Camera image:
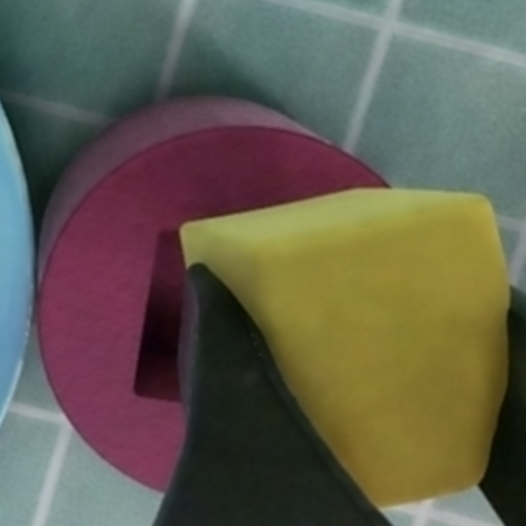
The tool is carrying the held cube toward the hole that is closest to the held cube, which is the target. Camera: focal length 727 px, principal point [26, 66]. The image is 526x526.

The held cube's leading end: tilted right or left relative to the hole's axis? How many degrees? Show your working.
Leading end at [292, 304]
30 mm back along its center line: [392, 345]
If it were straight, that would be at [369, 408]
The difference has a component of 23.2 px right
At about 7.88 px/mm, that's 23.2 / 7.88 = 2.9 mm
Its tail end leans asin(2.9 / 30) = 6° that way, so its leading end points left
So: Left, 6°
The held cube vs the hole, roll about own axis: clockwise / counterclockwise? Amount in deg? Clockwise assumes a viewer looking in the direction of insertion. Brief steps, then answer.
Across its leading end, its midline runs from [272, 203] to [314, 410]
Matched to the hole, that would run from [299, 202] to [286, 411]
So it's rolled about 16° counterclockwise
So: Counterclockwise, 16°
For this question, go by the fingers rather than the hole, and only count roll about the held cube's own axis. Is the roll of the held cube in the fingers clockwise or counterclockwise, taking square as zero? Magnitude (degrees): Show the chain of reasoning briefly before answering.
Across its leading end, its midline runs from [272, 203] to [314, 410]
Square in the fingers, that would run from [287, 201] to [298, 412]
So it's rolled about 9° counterclockwise
So: Counterclockwise, 9°
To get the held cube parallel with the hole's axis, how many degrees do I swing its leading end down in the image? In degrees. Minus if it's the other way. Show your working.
Leading end at [292, 304]
30 mm back along its center line: [392, 345]
If it were straight, that would be at [369, 408]
The difference has a component of 58.6 px up in the image
At about 7.32 px/mm, that's 58.6 / 7.32 = 8.0 mm
Its tail end leans asin(8.0 / 30) = 15° that way, so its leading end points down in the image
So: -15
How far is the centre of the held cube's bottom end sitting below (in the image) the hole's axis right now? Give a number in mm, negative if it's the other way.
-12.3
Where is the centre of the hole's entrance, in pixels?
[238, 323]
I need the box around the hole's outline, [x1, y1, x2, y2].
[131, 222, 348, 422]
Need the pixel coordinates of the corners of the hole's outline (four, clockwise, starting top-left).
[158, 222], [348, 247], [315, 422], [131, 397]
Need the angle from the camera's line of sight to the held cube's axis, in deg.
25°
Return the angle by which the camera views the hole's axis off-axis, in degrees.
29°
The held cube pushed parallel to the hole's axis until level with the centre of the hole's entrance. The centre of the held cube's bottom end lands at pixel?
[262, 263]
